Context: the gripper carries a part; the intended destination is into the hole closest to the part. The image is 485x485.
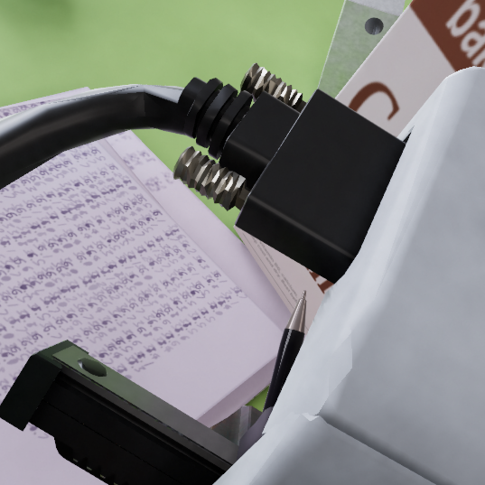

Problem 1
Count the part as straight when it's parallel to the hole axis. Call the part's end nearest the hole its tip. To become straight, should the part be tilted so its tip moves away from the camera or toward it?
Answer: It should be tilted so its tip moves away from the camera.
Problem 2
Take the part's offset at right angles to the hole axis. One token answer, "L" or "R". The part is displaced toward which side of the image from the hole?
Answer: L
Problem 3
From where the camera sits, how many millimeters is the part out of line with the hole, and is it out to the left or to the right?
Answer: 1.6 mm, to the left
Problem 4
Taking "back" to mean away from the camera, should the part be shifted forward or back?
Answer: forward
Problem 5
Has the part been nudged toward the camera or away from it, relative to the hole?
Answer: Away from it
